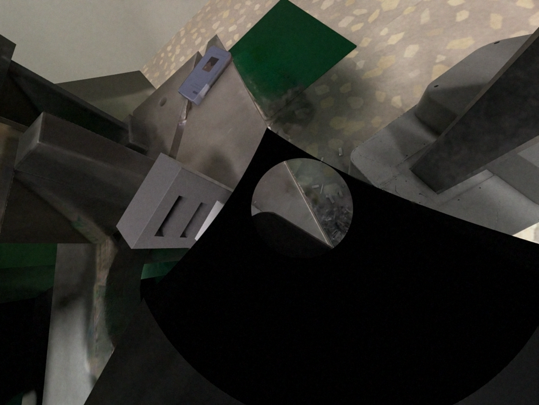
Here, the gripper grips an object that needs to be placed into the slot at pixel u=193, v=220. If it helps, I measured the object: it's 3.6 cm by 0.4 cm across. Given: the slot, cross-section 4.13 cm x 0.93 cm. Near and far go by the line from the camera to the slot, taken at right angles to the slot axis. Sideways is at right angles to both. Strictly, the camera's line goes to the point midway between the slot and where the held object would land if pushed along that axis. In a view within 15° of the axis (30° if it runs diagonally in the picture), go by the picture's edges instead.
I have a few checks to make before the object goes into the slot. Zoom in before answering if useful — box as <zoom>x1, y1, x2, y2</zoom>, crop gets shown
<zoom>100, 120, 260, 280</zoom>
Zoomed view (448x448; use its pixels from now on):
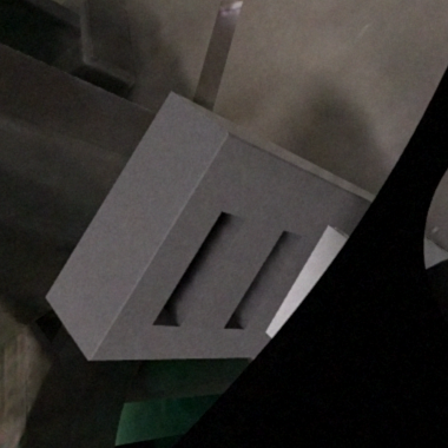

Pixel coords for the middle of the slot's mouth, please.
x=263, y=281

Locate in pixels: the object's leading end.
x=301, y=279

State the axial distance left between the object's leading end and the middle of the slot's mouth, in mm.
34.1

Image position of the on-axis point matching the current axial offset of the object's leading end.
x=321, y=334

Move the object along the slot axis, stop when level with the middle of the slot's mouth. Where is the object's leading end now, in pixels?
x=238, y=224

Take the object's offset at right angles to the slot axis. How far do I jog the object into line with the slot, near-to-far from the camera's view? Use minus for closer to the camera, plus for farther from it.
+27.8 mm

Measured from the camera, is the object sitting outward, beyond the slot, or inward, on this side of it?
Inward

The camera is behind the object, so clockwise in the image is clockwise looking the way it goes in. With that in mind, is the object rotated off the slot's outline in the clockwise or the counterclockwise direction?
It's rotated off in the counterclockwise direction.

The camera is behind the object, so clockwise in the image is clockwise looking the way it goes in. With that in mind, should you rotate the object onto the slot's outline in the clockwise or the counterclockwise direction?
Rotate it in the clockwise direction.
